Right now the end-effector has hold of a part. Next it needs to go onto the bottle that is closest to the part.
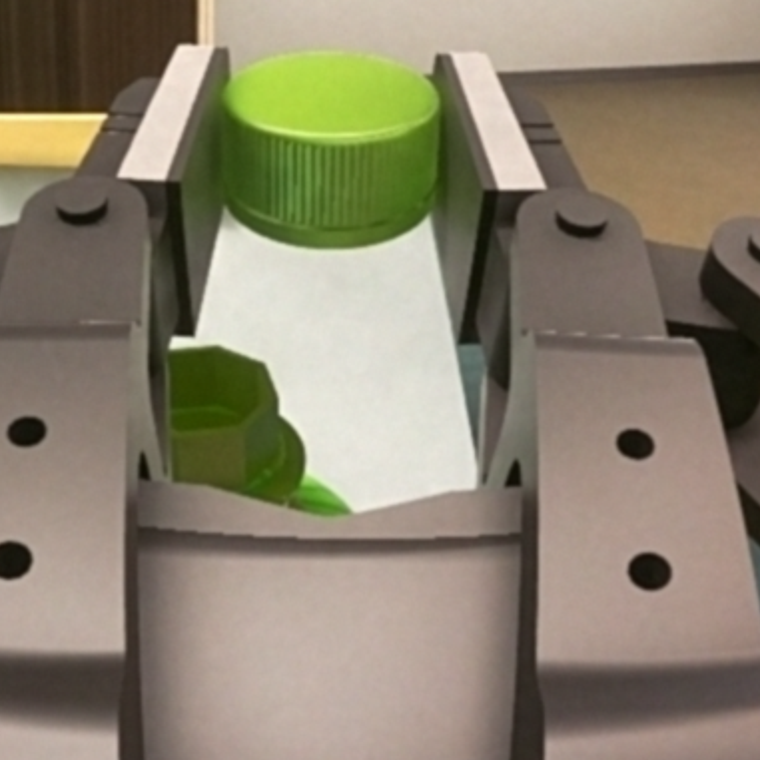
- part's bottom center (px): (328, 190)
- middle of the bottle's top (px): (198, 387)
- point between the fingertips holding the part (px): (330, 131)
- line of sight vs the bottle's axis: 52.9°
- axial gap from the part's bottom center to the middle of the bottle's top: 32.0 mm
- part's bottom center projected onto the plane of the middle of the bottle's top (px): (321, 372)
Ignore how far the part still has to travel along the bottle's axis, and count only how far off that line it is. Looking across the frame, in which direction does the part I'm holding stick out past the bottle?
To the right.
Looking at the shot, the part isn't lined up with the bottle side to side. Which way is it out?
Right
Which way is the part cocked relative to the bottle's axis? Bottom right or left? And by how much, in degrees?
right, 1.4°
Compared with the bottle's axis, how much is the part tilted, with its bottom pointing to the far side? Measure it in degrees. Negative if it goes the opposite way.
8.3
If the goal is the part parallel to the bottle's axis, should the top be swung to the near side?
no
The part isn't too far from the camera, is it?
Yes, it is.
